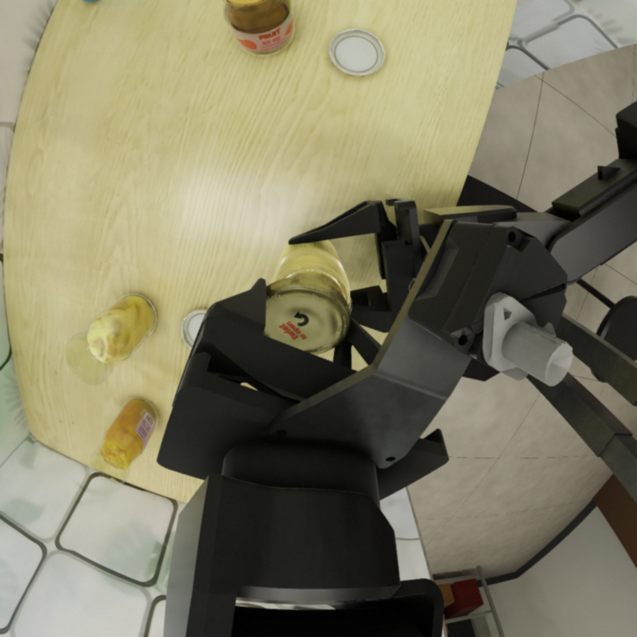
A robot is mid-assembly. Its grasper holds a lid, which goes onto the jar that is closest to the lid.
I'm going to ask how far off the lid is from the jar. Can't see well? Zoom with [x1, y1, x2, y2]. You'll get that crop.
[180, 190, 380, 390]
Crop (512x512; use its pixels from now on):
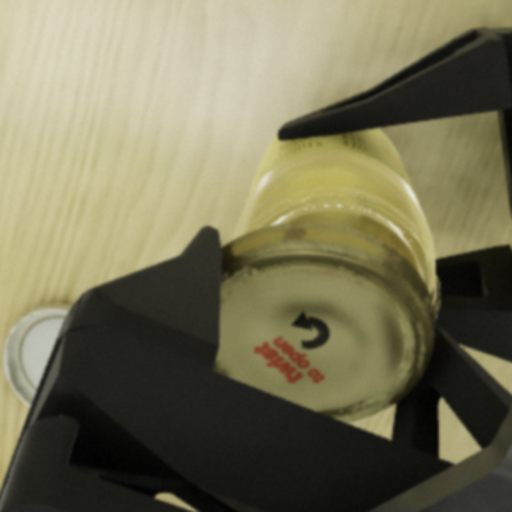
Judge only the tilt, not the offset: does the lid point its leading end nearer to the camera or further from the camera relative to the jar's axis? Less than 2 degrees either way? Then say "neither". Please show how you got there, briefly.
Leading end at (310, 322)
10 mm back along its center line: (308, 352)
If it were straight, that would be at (309, 339)
The difference has a component of 14.2 px further from the camera
At about 4.23 px/mm, that's 14.2 / 4.23 = 3.4 mm
Its rear end leans asin(3.4 / 10) = 20° that way, so its leading end points nearer to the camera
So: nearer
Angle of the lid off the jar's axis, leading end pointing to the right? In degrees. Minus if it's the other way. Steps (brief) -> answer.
Leading end at (310, 322)
10 mm back along its center line: (308, 352)
If it were straight, that would be at (309, 339)
The difference has a component of 1.3 px to the left
At about 4.63 px/mm, that's 1.3 / 4.63 = 0.3 mm
Its rear end leans asin(0.3 / 10) = 2° that way, so its leading end points to the right
So: 2
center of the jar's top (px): (332, 303)
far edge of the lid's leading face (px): (311, 405)
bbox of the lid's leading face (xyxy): [187, 220, 434, 405]
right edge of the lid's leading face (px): (434, 326)
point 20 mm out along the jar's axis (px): (333, 336)
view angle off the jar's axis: 21 degrees
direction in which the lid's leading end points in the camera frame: [0.01, -0.68, 0.74]
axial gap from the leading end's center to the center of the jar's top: 12.1 mm
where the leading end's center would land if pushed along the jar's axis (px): (311, 302)
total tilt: 20 degrees
